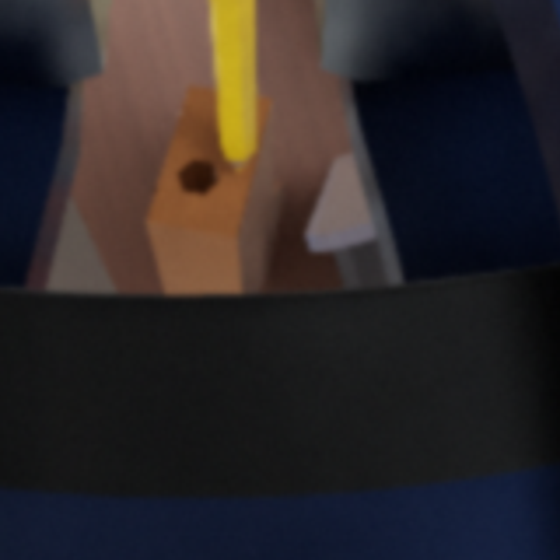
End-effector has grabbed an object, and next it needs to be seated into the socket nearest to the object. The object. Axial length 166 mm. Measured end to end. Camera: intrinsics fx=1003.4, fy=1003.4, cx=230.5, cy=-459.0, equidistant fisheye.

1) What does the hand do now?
Tilt the object's back end 4° away from the camera, pivoting on its leading end. Shift the object 9.0 mm left. Then push it straight in.
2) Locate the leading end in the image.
(239, 169)
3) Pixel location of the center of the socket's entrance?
(198, 177)
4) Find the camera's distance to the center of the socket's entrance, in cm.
23.0 cm
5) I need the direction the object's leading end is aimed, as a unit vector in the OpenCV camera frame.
[0.03, 0.86, 0.51]
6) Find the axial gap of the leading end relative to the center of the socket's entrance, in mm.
2.1 mm
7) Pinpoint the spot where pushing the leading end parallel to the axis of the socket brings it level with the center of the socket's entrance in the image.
(240, 173)
